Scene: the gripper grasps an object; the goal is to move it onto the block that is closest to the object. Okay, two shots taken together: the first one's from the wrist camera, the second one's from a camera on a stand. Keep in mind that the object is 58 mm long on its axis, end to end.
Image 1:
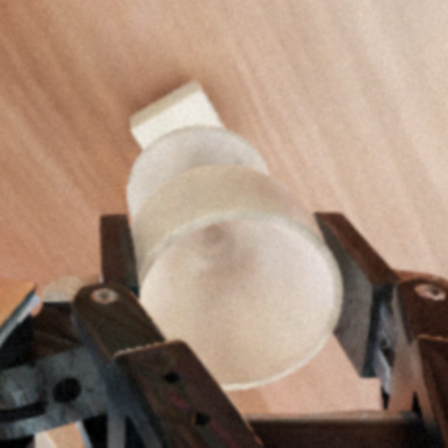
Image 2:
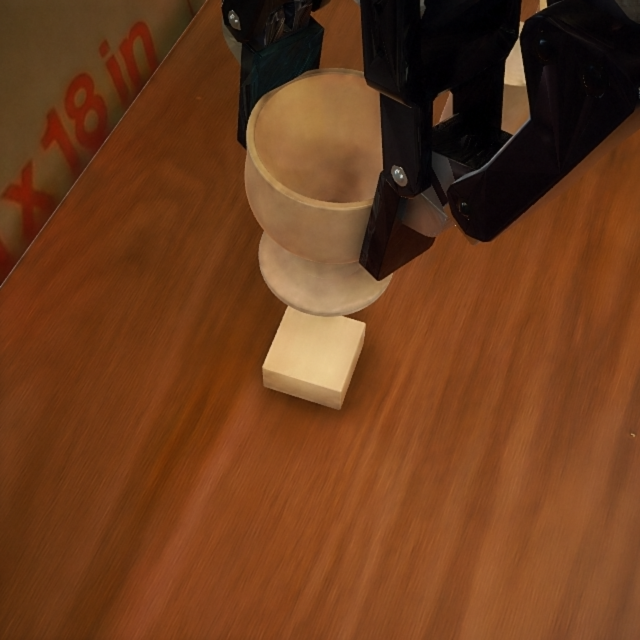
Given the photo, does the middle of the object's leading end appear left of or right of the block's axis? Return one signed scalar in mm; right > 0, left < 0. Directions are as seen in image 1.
-0.1

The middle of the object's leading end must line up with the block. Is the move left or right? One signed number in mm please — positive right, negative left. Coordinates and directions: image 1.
0.1

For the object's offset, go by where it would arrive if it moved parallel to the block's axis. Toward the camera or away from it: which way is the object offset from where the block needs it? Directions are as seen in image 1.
Toward

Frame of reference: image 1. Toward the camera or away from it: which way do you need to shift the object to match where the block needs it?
Away

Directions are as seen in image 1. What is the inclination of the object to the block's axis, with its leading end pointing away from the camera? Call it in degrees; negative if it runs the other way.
0

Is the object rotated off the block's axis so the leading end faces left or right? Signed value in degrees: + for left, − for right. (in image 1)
1
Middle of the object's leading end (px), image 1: [197, 188]
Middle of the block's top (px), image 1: [184, 143]
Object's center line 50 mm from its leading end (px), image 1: [230, 286]
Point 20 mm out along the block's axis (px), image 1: [190, 165]
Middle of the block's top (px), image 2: [314, 344]
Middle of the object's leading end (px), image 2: [326, 259]
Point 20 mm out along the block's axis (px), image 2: [316, 315]
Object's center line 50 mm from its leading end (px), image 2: [336, 154]
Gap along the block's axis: 46.5 mm
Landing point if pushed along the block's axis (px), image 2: [321, 334]
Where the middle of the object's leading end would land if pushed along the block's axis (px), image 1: [181, 131]

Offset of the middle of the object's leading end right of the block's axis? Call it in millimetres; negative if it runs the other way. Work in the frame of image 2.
2.2

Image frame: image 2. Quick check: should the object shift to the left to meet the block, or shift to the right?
It should shift to the left.
